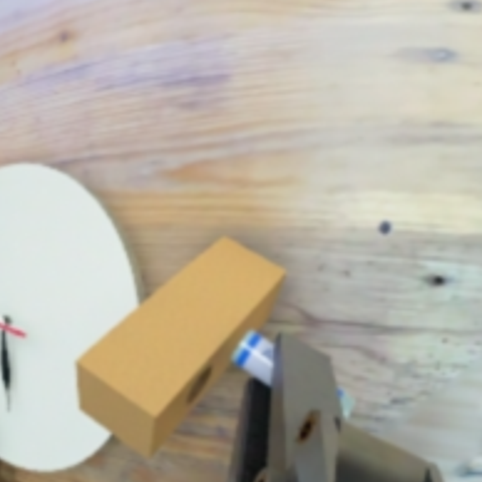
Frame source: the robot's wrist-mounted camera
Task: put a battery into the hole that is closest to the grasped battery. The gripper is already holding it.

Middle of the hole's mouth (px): [199, 385]
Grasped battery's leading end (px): [240, 344]
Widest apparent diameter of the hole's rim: 42 px
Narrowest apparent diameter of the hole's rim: 9 px
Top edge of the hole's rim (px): [210, 367]
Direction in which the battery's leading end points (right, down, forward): [-0.83, -0.55, 0.08]
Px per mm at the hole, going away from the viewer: 0.6
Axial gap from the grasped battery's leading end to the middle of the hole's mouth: 7 mm
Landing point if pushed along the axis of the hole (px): [225, 335]
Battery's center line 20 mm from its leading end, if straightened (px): [285, 371]
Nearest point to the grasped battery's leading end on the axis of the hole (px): [213, 394]
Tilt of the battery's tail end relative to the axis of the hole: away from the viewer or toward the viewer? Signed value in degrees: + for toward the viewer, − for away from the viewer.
-6
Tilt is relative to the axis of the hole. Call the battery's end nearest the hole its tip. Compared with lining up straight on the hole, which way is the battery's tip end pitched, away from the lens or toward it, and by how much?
Toward the lens, 6°
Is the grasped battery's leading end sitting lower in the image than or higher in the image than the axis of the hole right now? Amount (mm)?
Higher, 22 mm
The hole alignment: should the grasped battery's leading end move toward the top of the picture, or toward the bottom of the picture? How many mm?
Down, 22 mm
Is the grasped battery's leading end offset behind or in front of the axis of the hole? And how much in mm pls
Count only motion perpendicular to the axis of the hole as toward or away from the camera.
Unclear from this view: probably between 23 mm in front and 5 mm in front. I'd look again from closer, or from another side.
